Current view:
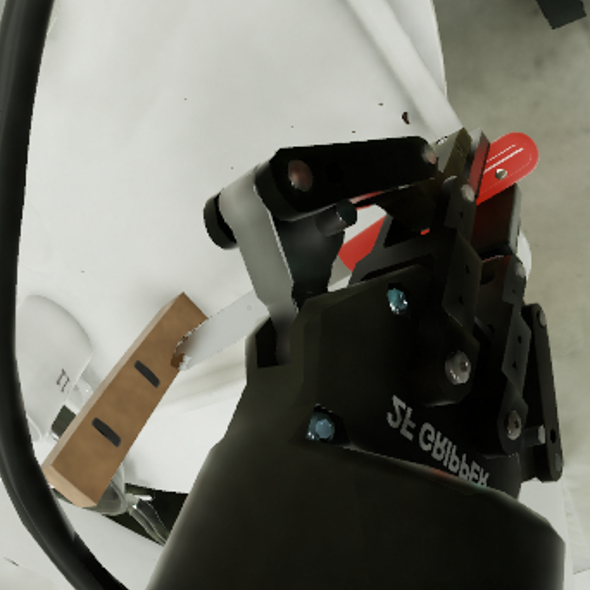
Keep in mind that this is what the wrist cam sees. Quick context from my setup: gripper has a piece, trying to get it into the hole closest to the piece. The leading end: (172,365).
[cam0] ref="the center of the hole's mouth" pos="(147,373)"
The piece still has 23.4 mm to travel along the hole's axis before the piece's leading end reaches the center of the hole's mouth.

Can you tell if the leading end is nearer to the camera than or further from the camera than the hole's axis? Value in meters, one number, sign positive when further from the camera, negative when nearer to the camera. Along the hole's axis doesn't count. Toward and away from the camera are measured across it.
0.0019
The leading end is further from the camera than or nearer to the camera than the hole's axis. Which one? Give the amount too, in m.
0.0019 m further
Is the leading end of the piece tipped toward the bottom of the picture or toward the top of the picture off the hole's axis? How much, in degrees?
2° down
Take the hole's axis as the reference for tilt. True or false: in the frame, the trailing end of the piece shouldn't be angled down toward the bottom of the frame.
False
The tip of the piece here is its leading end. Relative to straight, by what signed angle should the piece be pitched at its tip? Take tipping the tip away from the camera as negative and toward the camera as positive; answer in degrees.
-4°
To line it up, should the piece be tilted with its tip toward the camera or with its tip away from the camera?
Tilt it 4° with its tip away from the camera.
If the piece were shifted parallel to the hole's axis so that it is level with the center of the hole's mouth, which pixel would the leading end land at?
(152,377)
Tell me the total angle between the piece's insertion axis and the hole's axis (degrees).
5
